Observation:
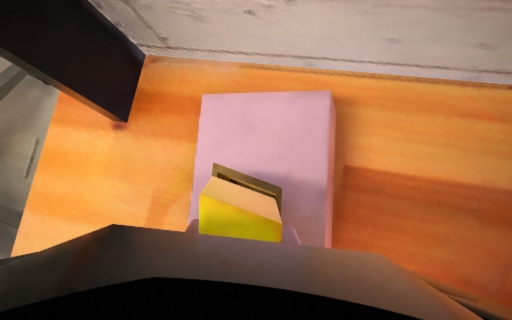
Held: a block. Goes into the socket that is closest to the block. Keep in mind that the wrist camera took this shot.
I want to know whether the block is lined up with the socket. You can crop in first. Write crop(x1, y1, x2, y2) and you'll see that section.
crop(130, 110, 340, 320)
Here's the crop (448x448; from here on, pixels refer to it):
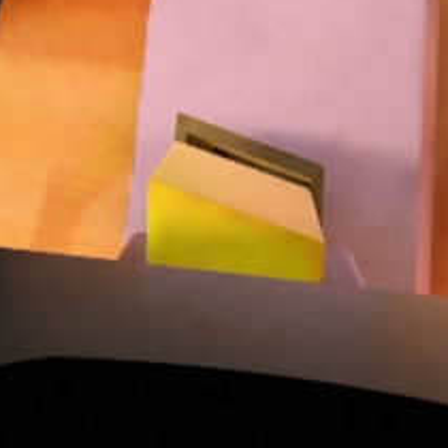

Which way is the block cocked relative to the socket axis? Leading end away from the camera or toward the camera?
Away

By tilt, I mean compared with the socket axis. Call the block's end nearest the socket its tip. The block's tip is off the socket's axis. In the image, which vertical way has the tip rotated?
Up

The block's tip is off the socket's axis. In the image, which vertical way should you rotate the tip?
Down

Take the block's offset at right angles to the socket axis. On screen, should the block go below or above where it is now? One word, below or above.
above

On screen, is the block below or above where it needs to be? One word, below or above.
below

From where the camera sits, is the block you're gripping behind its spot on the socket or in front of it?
In front

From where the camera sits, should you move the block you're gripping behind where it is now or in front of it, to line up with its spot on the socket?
Behind

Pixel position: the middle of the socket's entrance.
(239, 248)

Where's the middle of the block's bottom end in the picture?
(239, 259)

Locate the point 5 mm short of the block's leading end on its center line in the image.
(239, 267)

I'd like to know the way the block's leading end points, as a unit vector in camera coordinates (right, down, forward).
[-0.01, -0.11, 0.99]

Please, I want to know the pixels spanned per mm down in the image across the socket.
4.8

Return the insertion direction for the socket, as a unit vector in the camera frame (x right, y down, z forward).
[0.27, 0.21, 0.94]

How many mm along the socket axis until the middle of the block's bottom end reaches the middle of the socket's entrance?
11.3 mm

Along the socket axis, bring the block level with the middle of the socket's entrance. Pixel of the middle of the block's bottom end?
(255, 262)

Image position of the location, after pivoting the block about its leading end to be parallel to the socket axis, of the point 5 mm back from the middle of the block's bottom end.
(231, 258)

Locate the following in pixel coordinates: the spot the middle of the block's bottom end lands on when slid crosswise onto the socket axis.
(222, 245)
